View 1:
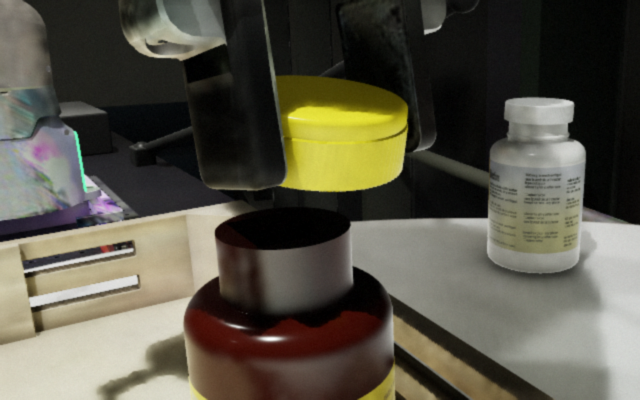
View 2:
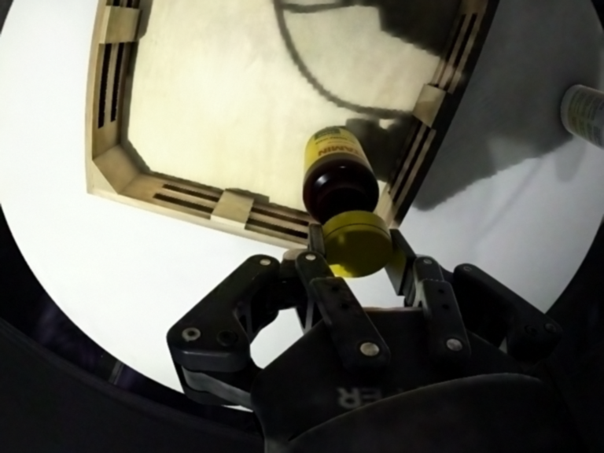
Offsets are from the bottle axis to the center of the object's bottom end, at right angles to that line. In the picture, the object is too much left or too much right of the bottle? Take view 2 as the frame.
Too much right

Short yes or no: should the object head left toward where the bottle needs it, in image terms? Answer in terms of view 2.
Yes

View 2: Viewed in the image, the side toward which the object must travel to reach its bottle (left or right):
Left

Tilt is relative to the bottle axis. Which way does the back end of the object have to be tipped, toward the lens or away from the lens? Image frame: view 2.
Toward the lens

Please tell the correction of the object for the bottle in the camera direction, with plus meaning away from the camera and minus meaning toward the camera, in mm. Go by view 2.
-7.8 mm

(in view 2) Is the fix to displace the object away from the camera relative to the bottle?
No

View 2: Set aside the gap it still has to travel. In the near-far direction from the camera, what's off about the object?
It's too far from the camera.

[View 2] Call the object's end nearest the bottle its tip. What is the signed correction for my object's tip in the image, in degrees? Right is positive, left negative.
-2.5°

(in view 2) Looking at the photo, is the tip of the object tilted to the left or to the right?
To the right.
